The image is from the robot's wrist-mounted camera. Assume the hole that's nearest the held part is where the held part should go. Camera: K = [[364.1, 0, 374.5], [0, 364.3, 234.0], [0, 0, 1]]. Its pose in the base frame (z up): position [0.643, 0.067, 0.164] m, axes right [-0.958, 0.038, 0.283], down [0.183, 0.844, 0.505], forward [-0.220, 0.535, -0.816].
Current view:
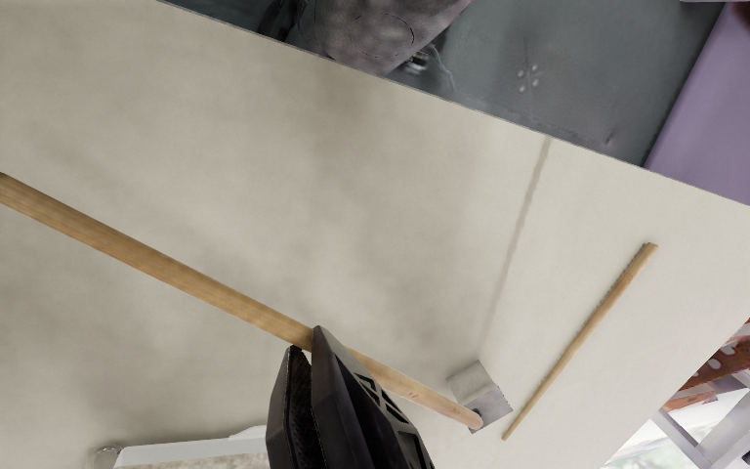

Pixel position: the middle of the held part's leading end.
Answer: [477, 422]

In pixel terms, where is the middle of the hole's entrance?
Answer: [474, 416]

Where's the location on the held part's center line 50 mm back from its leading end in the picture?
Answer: [443, 405]

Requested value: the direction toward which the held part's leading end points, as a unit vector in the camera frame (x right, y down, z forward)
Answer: [0.54, 0.52, 0.67]

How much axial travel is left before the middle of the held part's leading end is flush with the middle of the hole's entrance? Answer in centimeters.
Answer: Can't tell exactly from nearly end-on: about 0.00 to 2.40 cm. A side view would settle it.

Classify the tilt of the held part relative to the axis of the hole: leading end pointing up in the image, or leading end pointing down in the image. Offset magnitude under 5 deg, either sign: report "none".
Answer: down

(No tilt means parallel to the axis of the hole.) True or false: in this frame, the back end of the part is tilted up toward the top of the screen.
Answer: True

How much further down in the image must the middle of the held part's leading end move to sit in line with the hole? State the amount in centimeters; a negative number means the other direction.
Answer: -0.05

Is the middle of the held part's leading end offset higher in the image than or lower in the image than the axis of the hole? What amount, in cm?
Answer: lower, 0.05 cm

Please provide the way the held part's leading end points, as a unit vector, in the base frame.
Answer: [-0.57, 0.81, -0.13]

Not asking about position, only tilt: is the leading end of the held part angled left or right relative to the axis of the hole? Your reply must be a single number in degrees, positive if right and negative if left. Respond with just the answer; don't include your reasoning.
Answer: 21

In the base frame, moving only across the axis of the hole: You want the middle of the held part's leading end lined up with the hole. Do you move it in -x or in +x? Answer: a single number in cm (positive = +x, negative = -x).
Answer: 0.05

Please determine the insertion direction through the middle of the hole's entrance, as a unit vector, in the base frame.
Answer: [-0.36, 0.76, -0.54]
